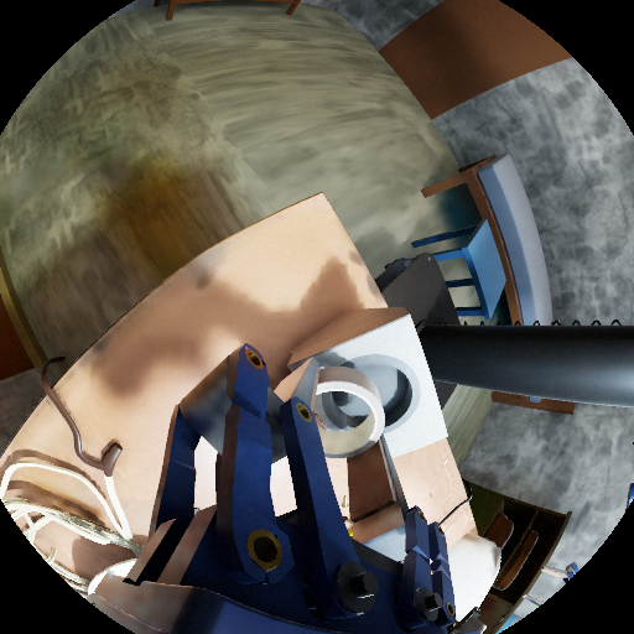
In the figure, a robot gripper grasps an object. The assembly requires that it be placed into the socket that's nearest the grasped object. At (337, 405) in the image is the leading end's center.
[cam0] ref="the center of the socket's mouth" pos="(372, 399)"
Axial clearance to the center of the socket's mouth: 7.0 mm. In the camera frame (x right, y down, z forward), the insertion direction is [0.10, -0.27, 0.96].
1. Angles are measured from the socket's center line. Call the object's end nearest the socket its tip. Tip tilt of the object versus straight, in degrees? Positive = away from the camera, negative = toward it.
+5°
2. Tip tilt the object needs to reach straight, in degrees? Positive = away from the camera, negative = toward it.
-5°
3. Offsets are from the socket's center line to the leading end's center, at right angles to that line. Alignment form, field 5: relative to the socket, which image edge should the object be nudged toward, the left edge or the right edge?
Right edge
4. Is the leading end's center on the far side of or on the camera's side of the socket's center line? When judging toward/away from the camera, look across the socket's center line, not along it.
Camera's side
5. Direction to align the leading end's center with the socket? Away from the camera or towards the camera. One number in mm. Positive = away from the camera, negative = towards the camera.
2.7
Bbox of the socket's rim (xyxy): [330, 362, 412, 430]
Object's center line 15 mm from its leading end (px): (336, 420)
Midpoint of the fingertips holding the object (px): (334, 409)
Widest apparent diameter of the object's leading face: 85 px
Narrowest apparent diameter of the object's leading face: 72 px
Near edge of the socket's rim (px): (371, 362)
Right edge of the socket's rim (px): (412, 395)
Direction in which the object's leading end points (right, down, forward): [0.10, -0.18, 0.98]
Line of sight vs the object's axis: 30°
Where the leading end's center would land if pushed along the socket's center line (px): (338, 397)
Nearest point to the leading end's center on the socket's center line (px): (373, 406)
